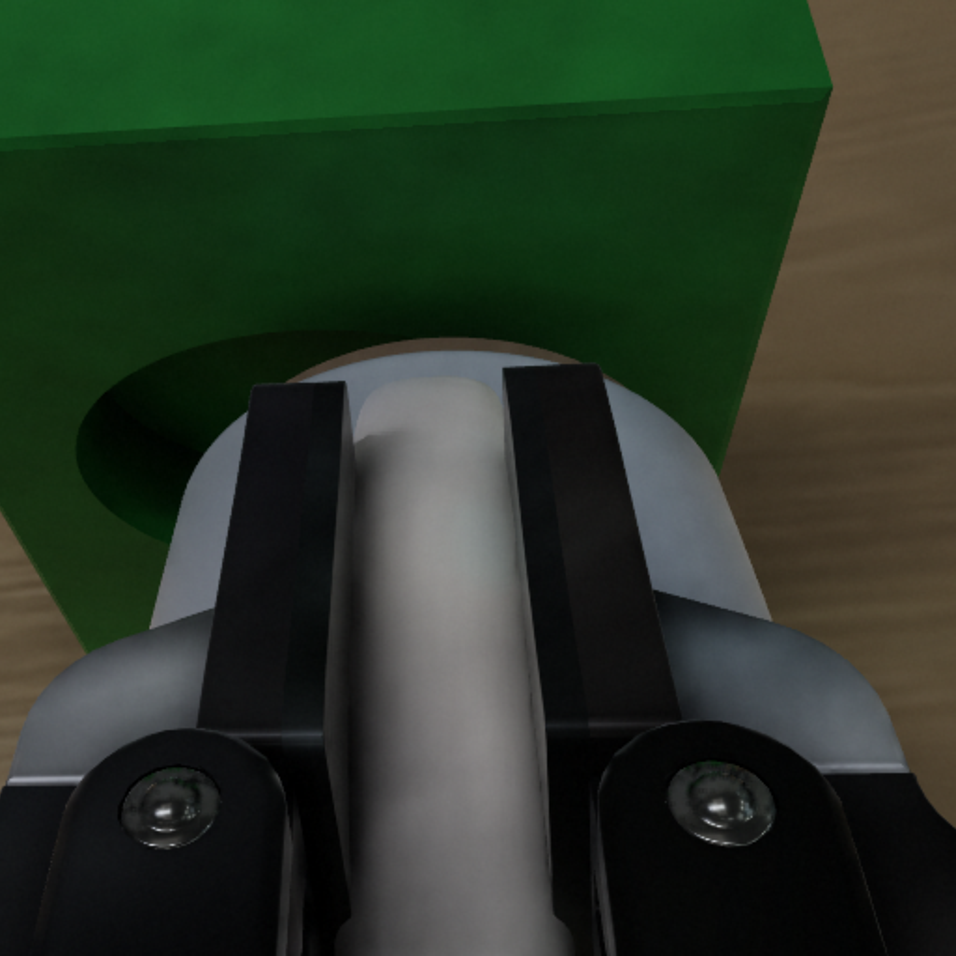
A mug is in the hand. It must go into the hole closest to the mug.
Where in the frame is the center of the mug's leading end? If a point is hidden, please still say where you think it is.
(445, 501)
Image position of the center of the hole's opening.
(325, 468)
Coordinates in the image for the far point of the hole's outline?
(335, 572)
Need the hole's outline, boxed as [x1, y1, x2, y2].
[75, 330, 579, 572]
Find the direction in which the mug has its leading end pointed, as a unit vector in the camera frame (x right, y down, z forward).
[0.05, -0.65, 0.76]
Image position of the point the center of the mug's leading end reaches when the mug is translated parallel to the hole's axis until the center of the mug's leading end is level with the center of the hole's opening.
(441, 424)
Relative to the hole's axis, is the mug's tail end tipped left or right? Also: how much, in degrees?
Left, 1 degree
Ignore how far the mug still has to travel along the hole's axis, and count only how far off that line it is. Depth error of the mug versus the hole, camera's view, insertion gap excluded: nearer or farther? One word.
nearer
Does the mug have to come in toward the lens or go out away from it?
out
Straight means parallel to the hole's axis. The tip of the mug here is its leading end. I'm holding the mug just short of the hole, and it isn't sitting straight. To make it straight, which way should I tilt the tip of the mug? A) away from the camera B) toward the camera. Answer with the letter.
B
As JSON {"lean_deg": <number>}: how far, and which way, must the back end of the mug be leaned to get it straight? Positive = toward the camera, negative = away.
{"lean_deg": -12}
